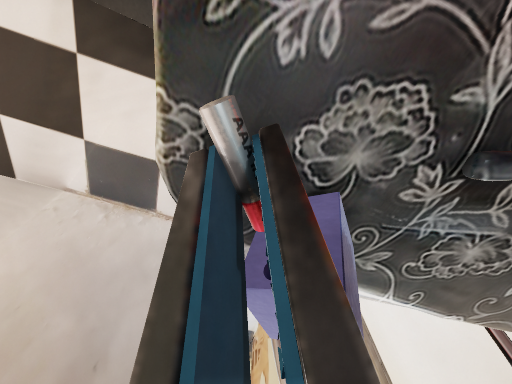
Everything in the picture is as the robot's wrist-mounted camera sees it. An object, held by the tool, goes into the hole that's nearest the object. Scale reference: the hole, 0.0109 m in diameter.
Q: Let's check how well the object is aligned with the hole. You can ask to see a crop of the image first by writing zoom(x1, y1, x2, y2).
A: zoom(160, 120, 360, 320)
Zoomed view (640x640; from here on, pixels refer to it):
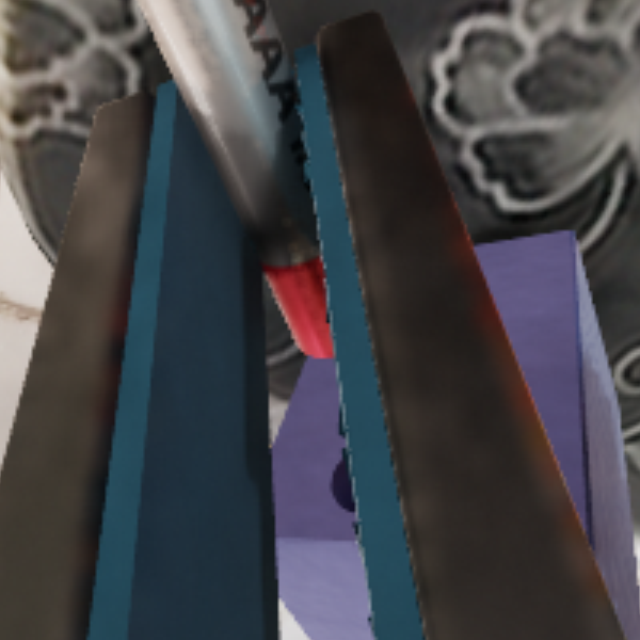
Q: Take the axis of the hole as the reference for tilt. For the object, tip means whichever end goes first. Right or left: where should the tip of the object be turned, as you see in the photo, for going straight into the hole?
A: right
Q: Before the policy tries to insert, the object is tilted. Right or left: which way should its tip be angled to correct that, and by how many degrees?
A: Right, 3 degrees
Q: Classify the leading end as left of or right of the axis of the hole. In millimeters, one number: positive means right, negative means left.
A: 4.9
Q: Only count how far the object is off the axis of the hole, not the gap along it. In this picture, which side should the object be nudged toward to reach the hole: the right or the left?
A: It should be nudged toward the left.
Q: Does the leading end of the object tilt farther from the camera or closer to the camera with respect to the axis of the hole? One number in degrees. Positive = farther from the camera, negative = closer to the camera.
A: 2
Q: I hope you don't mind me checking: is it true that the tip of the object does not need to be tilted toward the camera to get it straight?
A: No
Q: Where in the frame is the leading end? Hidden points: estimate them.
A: (342, 335)
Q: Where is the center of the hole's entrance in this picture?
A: (370, 475)
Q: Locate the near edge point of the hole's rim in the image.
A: (385, 507)
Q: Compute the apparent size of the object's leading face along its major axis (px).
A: 89
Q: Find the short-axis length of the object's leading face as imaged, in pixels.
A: 56
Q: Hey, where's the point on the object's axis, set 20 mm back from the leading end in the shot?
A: (281, 188)
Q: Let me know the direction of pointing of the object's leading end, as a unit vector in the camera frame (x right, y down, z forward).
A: [0.33, 0.81, 0.48]
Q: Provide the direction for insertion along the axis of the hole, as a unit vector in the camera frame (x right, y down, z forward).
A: [0.39, 0.81, 0.44]
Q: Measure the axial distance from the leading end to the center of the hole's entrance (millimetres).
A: 21.9
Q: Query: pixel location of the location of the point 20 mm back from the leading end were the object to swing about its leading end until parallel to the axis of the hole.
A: (269, 189)
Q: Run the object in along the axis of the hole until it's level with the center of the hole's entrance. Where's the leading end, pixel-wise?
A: (403, 459)
